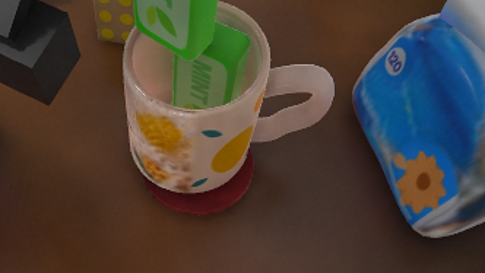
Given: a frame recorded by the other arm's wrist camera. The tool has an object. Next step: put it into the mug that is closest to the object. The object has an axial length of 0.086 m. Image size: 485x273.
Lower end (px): (173, 36)
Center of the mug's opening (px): (197, 53)
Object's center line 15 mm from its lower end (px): (174, 16)
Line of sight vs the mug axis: 44 degrees
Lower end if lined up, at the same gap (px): (197, 46)
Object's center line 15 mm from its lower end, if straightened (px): (174, 16)
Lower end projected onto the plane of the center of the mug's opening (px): (173, 43)
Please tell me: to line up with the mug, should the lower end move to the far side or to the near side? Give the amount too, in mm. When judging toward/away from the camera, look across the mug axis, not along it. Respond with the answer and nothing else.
7.2 mm to the near side
